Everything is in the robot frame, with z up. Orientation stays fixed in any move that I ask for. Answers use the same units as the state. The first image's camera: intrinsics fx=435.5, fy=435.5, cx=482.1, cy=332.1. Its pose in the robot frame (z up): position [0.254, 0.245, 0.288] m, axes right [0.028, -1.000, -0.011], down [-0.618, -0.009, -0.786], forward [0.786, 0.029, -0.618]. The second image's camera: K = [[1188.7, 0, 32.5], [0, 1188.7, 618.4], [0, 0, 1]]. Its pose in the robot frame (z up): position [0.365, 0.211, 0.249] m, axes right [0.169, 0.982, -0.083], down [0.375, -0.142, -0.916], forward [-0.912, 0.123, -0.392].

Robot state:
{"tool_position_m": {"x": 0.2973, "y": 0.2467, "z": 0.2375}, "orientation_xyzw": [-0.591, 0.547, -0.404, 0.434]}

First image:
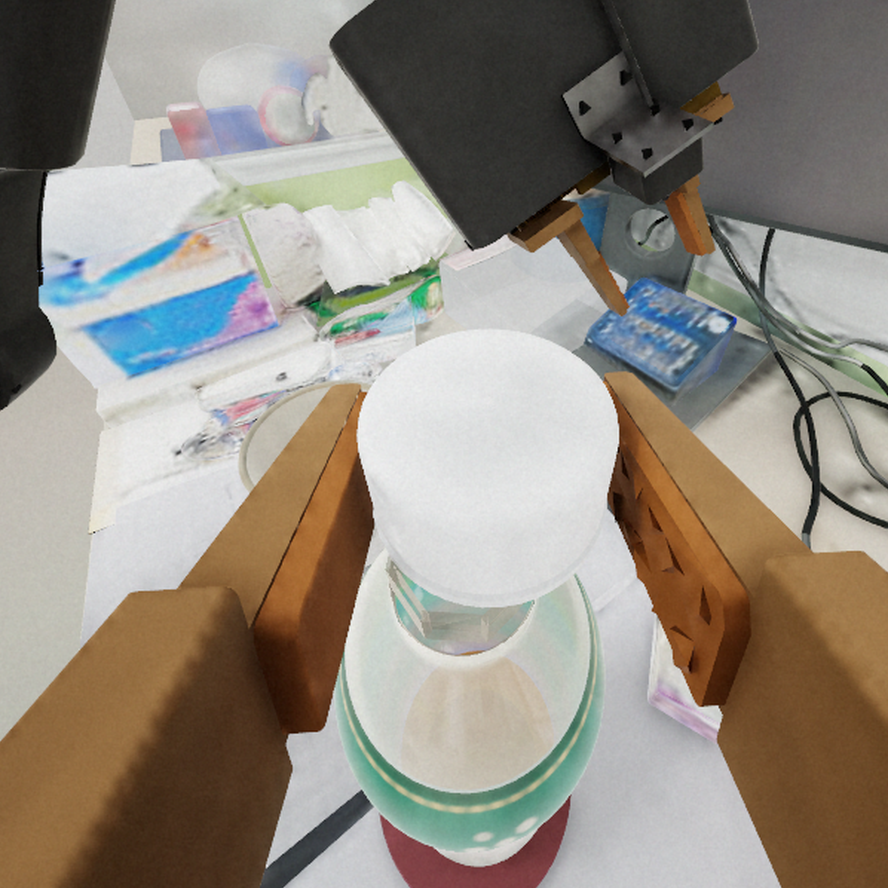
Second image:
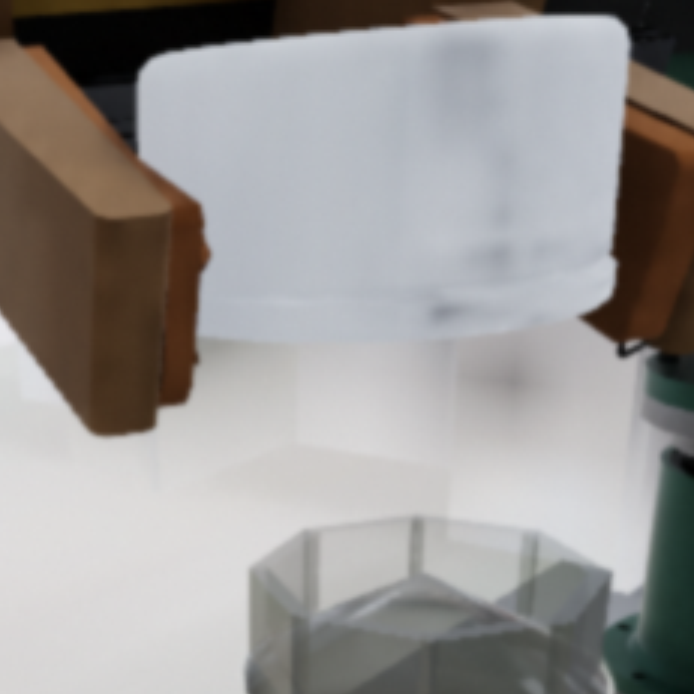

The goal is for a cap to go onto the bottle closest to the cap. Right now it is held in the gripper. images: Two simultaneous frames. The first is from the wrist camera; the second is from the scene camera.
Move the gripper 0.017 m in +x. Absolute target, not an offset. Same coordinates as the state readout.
{"x": 0.3143, "y": 0.2467, "z": 0.2375}
